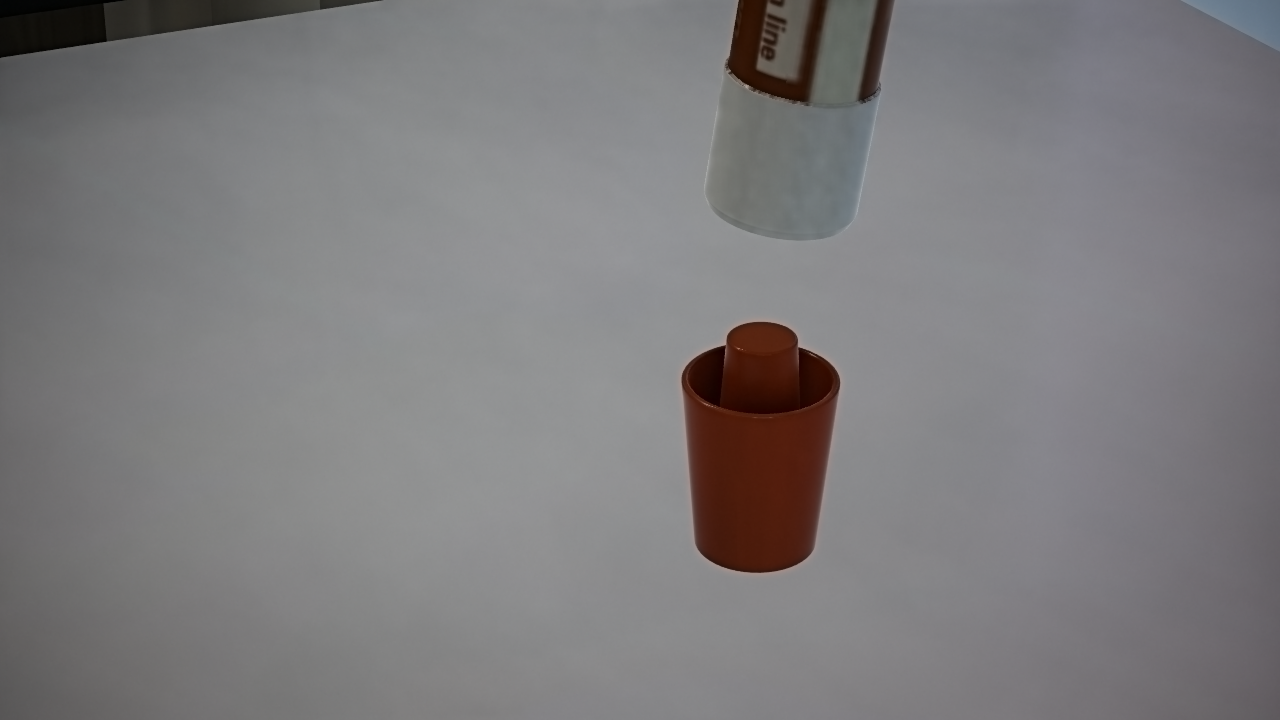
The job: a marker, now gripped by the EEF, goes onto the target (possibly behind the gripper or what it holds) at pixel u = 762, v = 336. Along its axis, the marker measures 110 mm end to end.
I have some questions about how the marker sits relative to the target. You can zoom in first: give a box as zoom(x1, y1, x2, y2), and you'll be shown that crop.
zoom(600, 0, 1150, 550)
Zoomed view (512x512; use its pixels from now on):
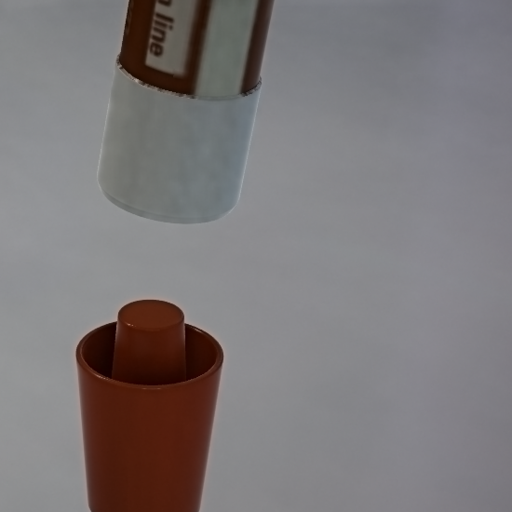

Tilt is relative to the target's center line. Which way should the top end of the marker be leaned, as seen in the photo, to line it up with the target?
Left

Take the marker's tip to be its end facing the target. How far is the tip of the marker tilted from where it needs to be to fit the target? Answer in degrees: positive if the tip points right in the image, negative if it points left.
-7°

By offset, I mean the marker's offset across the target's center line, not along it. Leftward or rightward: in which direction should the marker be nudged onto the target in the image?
Leftward

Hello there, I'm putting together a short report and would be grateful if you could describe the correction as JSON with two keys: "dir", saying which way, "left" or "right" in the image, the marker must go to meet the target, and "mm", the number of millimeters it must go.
{"dir": "left", "mm": 1.5}

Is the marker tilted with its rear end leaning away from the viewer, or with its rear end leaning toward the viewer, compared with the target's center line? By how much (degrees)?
0°

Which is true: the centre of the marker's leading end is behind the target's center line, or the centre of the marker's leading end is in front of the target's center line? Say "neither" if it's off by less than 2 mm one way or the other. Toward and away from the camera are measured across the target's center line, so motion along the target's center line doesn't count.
neither

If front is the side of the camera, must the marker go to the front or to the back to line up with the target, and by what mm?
To the back, 0.9 mm.

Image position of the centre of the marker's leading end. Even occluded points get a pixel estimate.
x=166, y=194

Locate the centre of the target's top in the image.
x=151, y=313

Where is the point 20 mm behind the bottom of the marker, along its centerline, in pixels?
x=193, y=43

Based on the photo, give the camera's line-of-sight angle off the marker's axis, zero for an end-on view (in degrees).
66°

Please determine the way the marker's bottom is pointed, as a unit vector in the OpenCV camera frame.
[-0.13, 0.87, 0.47]

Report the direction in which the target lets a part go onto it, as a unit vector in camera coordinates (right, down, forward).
[-0.01, 0.88, 0.47]

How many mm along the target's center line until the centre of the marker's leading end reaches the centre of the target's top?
17.1 mm

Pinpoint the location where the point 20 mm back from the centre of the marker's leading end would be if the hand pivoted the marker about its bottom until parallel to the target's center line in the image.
x=171, y=41

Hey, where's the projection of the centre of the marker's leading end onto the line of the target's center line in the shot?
x=154, y=190

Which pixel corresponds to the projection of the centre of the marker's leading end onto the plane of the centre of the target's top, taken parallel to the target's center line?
x=162, y=317
